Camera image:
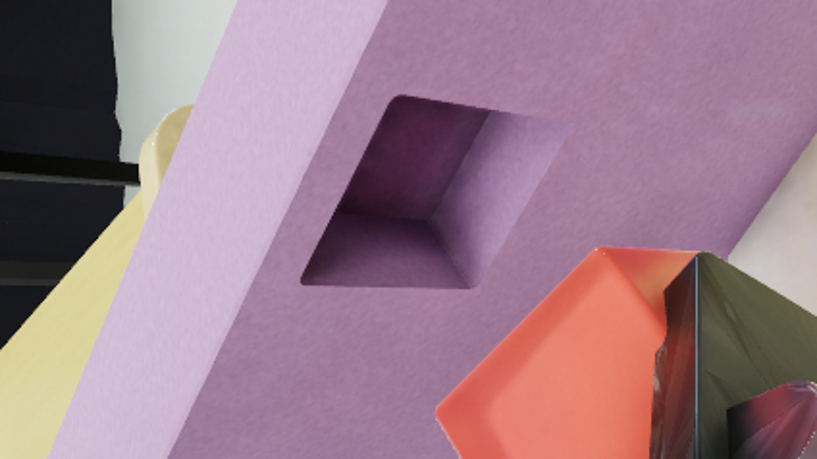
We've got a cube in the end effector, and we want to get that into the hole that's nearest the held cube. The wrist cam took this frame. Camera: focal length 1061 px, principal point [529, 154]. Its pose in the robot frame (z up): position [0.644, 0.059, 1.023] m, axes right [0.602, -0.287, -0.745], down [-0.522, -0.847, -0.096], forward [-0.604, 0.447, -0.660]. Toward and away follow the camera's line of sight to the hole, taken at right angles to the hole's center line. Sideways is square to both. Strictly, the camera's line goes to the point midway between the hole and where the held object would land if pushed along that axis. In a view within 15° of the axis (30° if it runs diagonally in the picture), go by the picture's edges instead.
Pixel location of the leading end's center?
[576, 325]

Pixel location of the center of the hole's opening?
[439, 202]

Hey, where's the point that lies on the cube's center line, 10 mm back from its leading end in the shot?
[623, 392]

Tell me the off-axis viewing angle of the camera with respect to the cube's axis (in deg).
72°

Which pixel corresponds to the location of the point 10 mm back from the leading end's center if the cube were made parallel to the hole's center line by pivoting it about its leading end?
[620, 386]

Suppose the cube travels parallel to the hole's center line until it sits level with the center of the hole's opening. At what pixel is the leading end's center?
[471, 180]

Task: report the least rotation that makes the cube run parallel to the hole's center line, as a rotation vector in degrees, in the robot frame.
[-9, -4, 8]

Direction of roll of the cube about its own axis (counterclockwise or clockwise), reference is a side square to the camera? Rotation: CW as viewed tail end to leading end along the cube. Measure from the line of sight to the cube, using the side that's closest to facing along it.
counterclockwise

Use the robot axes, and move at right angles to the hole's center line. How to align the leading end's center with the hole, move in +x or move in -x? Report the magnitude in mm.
-x, 4.0 mm

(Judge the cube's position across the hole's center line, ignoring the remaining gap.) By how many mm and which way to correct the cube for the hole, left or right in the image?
5.3 mm left

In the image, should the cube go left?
Yes

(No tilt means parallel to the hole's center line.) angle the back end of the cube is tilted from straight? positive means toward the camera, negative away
-13°

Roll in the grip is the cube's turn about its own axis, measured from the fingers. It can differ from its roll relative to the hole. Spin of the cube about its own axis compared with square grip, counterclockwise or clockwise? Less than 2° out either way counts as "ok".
clockwise

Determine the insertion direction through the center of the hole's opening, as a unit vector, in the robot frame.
[-0.36, 0.93, 0.00]

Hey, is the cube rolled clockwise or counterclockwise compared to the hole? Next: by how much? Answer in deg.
clockwise, 10°

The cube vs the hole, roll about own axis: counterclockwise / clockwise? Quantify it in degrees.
clockwise, 10°
